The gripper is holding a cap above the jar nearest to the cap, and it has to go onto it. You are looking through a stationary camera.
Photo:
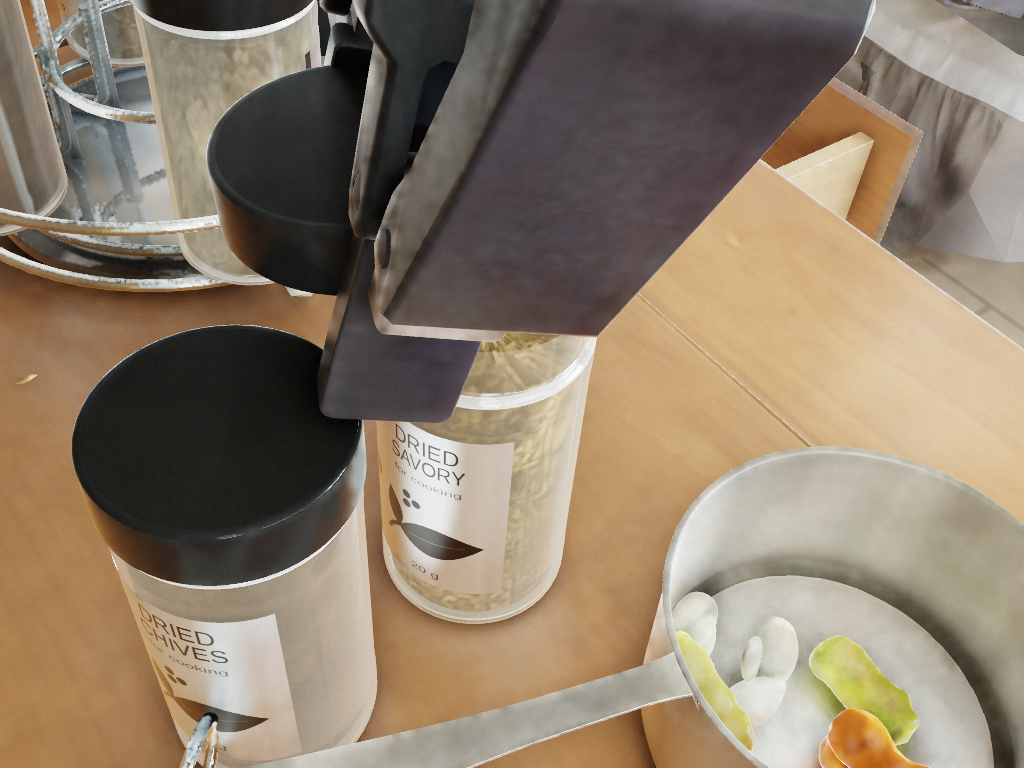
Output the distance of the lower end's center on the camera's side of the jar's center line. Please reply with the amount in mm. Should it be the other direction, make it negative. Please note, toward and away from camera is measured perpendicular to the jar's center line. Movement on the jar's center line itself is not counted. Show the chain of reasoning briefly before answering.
Lower end at (360, 203), jar at (484, 317)
Gap along the axis ≈ 33.3 mm
Pushed straight on, it lands at (369, 348)
Its miss has a component of 31.6 px toward the camera
Scale that way ≈ 3.75 px/mm
Offset = 31.6 / 3.75 = 8.4 mm
Answer: 8.4
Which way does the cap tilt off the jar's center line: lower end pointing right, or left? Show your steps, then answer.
Lower end at (360, 203)
10 mm back along its center line: (354, 151)
If it were straight, that would be at (357, 151)
The difference has a component of 2.9 px left
At about 6.52 px/mm, that's 2.9 / 6.52 = 0.4 mm
Its top leans asin(0.4 / 10) = 2° that way, so its lower end points right
Answer: right
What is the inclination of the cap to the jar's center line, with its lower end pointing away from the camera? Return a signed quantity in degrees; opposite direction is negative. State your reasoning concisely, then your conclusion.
If it were straight, the cap would be seen about 52° from end-on
It's seen about 52° from end-on
Its top leans 52 - 52 = 0°
Answer: 0
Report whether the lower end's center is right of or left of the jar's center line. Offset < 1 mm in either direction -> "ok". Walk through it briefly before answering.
Lower end at (360, 203), jar at (484, 317)
Gap along the axis ≈ 33.3 mm
Pushed straight on, it lands at (369, 348)
Its miss has a component of 115.8 px left
Scale that way ≈ 5.37 px/mm
Offset = 115.8 / 5.37 = 21.6 mm
Answer: left
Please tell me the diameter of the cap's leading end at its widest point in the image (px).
280 px
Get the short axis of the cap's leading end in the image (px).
171 px
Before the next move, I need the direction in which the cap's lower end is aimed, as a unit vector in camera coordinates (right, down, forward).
[-0.01, 0.68, 0.73]
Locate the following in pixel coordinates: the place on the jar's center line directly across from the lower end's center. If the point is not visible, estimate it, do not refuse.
(492, 173)
